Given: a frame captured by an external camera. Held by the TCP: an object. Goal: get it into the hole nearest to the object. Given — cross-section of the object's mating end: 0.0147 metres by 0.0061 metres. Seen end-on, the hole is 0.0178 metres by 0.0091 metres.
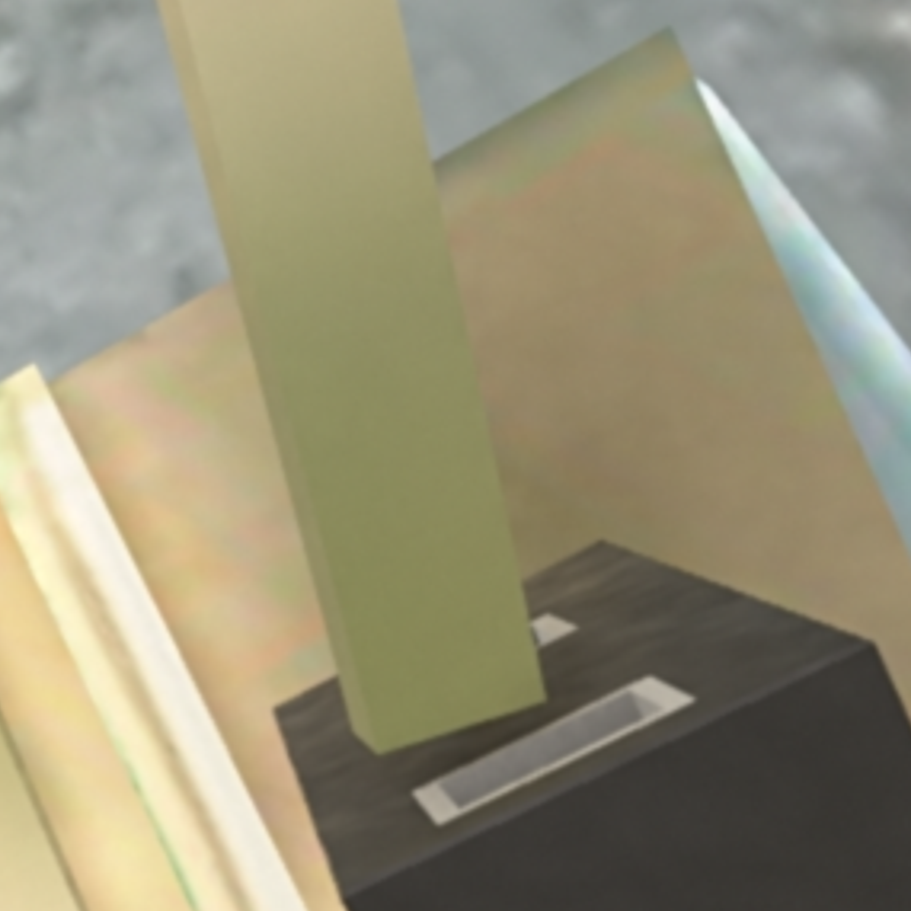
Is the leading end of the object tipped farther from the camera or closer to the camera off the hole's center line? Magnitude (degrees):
12° farther

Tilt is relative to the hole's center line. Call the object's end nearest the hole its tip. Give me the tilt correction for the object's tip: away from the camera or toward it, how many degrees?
Toward the camera, 12°

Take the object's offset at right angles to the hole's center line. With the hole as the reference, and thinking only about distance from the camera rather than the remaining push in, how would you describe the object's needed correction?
Closer to the camera

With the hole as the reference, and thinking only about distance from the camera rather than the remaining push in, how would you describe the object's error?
Further from the camera than the target

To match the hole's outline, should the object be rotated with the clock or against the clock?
with

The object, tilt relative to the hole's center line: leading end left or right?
left

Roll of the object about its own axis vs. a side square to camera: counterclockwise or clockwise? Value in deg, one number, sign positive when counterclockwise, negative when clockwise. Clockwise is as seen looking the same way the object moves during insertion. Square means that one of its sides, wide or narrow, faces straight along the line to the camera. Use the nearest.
15

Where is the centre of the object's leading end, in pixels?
[448, 720]

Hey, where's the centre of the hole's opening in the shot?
[546, 748]

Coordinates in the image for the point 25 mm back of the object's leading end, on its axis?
[381, 443]

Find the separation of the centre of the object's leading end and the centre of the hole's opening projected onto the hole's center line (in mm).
5

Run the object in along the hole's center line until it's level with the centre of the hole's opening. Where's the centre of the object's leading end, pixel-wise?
[473, 770]
